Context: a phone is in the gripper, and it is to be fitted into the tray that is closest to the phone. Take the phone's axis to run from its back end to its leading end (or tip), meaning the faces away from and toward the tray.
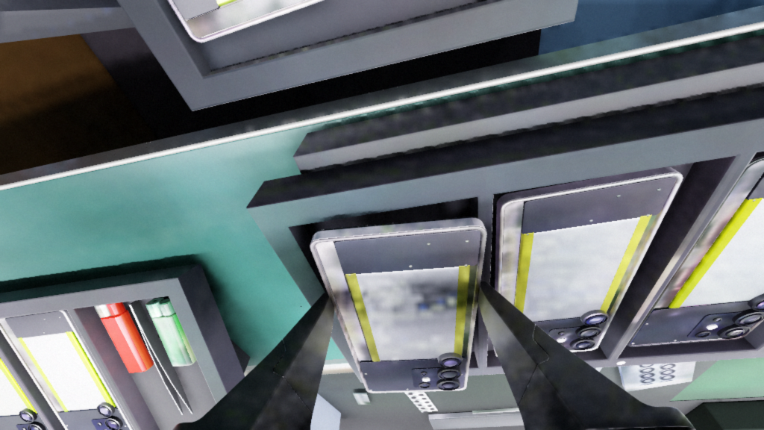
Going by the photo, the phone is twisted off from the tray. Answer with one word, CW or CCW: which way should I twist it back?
CCW
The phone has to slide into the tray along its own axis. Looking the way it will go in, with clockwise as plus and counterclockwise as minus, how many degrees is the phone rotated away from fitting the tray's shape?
+5°
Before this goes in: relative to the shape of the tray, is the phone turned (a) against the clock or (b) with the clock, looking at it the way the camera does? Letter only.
b
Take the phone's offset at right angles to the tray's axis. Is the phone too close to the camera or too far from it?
Too close
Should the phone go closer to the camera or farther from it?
Farther
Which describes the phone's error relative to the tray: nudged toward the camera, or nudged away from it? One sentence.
It's nudged toward the camera.
